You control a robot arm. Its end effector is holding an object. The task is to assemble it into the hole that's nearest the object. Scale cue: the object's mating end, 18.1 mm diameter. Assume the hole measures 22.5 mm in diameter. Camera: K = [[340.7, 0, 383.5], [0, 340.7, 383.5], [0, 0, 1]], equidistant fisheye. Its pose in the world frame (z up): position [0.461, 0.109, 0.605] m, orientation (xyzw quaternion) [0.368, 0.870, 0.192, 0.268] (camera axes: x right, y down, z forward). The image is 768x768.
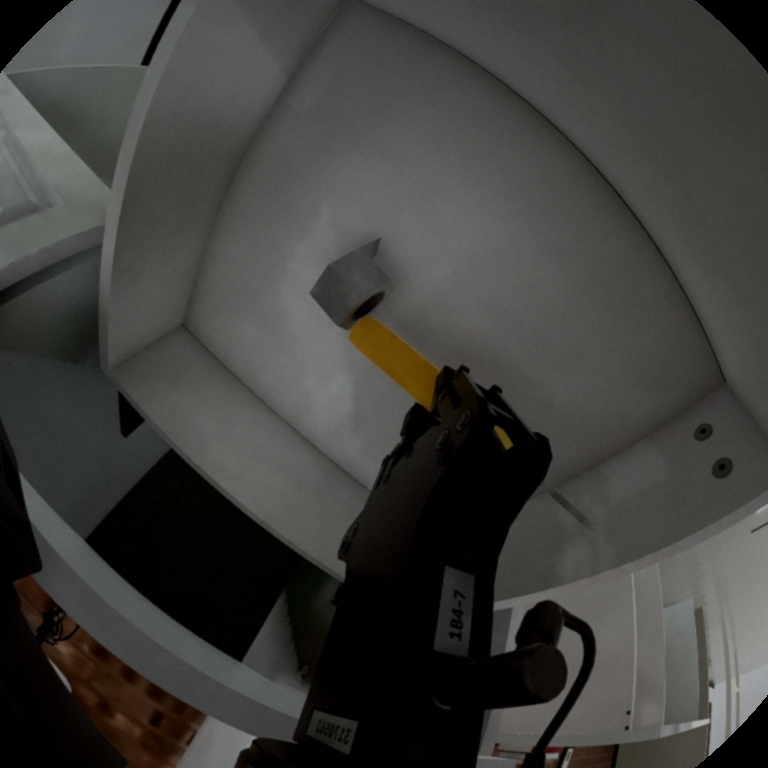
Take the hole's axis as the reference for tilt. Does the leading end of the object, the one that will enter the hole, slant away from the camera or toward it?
away

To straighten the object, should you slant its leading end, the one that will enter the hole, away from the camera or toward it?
toward

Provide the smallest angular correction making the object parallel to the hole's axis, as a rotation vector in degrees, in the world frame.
[3, 2, -9]

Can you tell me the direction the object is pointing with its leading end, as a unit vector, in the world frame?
[0.17, -0.97, -0.18]

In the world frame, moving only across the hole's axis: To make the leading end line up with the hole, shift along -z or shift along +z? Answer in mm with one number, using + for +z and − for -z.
-5.2

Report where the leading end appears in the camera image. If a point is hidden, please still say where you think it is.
(356, 325)

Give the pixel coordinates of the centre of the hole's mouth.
(367, 306)

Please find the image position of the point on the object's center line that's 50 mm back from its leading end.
(434, 390)

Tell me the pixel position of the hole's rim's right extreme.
(385, 292)

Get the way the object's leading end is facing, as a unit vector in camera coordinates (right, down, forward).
[-0.76, -0.64, 0.11]

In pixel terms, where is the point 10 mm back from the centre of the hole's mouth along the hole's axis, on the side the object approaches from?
(380, 321)

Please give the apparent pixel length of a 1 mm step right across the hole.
2.0

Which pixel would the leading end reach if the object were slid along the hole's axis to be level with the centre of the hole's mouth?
(352, 320)
